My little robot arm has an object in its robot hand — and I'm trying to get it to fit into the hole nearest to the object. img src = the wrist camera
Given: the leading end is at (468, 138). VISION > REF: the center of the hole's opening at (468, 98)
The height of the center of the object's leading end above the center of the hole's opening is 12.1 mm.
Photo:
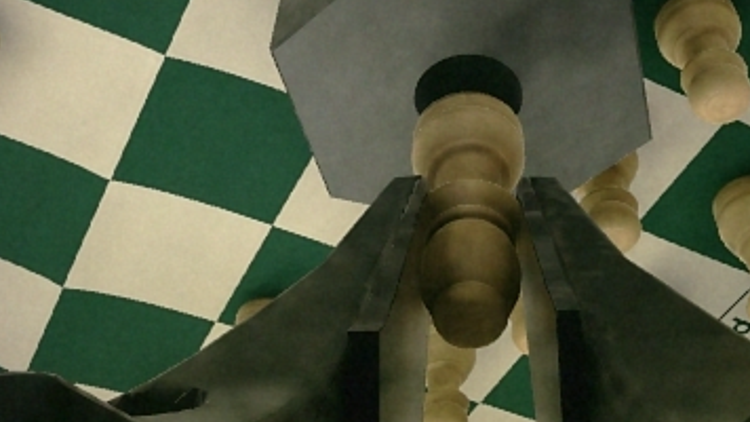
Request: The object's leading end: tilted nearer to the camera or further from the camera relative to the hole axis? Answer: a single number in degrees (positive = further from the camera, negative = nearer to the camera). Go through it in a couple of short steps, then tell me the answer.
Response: If it were straight, the object would be seen about 41° from end-on
It's seen about 31° from end-on
Its back end leans 41 - 31 = 10° nearer to the camera, so its leading end points further from the camera
=> 10
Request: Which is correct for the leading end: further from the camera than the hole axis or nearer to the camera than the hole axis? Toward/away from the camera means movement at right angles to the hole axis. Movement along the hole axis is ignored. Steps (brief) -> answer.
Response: Leading end at (468, 138), hole at (468, 98)
Gap along the axis ≈ 12.1 mm
Pushed straight in, it lands at (466, 90)
Its miss has a component of 8.0 px nearer to the camera
Scale that way ≈ 4.8 px/mm
Offset = 8.0 / 4.8 = 1.7 mm
=> nearer
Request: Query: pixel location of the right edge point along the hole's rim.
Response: (522, 96)
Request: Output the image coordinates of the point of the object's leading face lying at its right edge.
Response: (523, 137)
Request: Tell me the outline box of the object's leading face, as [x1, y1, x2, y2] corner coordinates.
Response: [413, 90, 523, 184]
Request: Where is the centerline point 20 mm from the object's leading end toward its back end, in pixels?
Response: (469, 214)
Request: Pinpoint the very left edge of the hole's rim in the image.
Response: (413, 100)
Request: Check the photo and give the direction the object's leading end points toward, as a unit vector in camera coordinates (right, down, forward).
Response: [-0.01, -0.46, 0.89]
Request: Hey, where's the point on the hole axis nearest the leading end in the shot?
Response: (470, 146)
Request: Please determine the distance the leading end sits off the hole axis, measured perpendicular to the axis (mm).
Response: 1.7 mm
